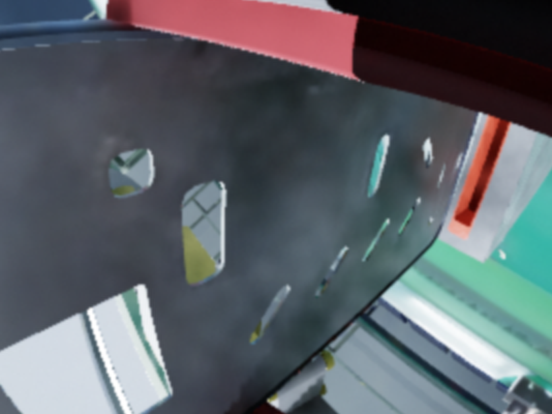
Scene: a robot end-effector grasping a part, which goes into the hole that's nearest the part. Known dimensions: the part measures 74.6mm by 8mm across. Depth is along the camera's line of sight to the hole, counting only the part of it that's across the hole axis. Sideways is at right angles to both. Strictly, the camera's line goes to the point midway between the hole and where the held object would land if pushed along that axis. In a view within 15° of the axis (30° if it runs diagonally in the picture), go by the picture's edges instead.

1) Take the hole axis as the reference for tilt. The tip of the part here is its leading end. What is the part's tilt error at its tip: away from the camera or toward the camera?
The tip is off by 3° away from the camera.
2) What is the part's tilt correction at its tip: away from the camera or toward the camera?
The tip needs 3° toward the camera.
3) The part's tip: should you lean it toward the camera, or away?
toward
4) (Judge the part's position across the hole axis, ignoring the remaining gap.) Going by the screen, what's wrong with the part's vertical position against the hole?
It's high
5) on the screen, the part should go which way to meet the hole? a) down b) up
a
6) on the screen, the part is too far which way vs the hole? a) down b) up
b
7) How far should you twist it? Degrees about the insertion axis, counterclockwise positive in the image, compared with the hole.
-2
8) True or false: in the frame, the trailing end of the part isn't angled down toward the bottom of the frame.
False
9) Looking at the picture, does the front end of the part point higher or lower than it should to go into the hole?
higher
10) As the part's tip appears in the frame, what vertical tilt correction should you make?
Tip tilted down
